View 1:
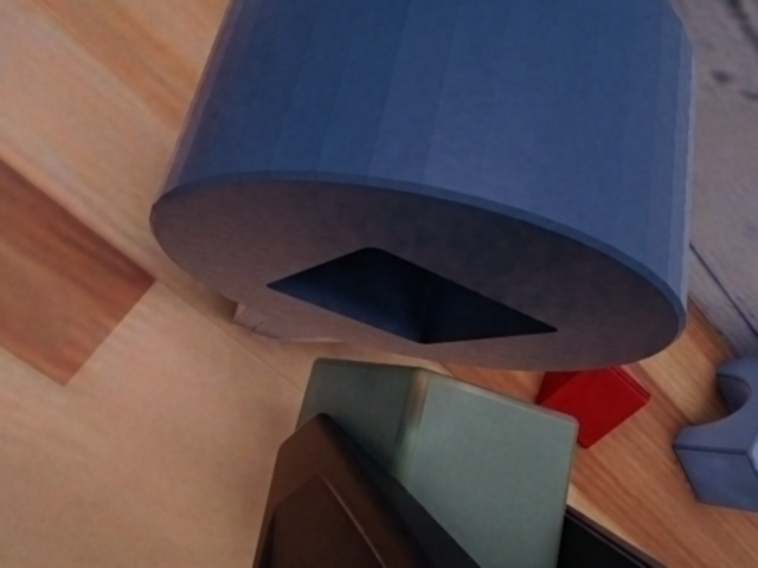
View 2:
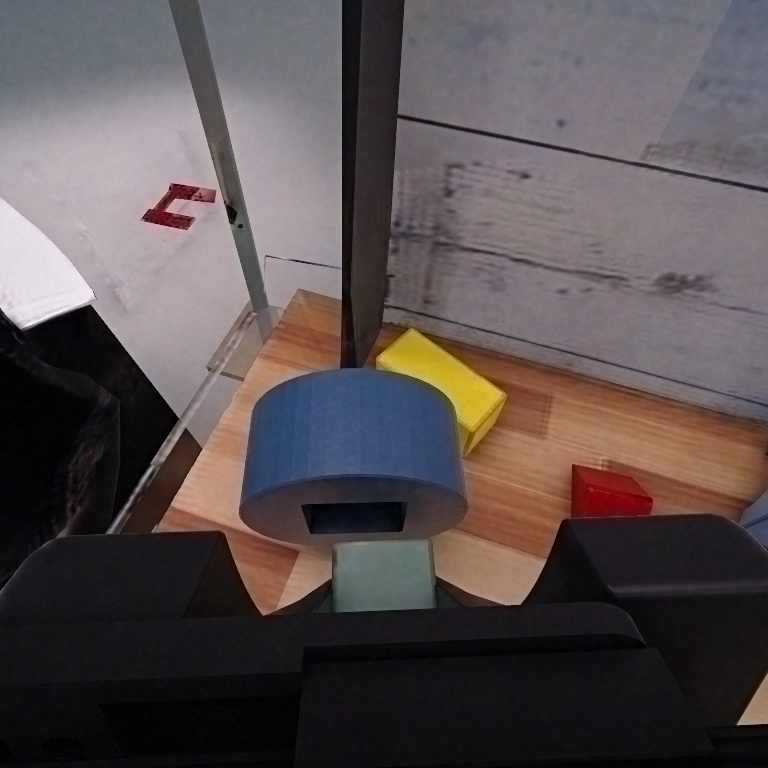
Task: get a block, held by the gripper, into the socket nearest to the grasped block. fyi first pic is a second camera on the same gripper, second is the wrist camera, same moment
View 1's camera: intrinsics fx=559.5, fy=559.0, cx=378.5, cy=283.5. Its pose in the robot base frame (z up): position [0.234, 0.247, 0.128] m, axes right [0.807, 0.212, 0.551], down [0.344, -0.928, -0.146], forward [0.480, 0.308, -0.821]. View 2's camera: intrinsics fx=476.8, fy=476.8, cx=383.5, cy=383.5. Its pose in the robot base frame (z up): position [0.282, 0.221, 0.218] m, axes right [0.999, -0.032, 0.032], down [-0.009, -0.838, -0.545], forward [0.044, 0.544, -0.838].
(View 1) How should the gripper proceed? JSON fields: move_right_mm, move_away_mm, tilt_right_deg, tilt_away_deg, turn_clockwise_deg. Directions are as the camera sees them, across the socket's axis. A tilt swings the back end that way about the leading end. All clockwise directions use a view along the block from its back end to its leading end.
{"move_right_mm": -7.7, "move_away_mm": -3.2, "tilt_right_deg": 3, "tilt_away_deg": -4, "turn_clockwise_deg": 0}
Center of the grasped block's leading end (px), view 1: (440,384)
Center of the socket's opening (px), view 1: (403,307)
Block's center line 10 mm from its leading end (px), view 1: (424,451)
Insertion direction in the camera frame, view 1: [0.21, -0.93, 0.31]
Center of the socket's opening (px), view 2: (355,519)
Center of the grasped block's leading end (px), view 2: (380,547)
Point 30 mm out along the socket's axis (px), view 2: (355,618)
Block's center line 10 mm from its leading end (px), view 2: (382,580)
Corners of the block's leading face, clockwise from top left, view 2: (330,541), (432,537), (422,552), (336,556)
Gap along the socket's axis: 9.9 mm
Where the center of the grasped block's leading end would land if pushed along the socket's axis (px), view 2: (379,516)
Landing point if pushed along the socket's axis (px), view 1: (451,322)
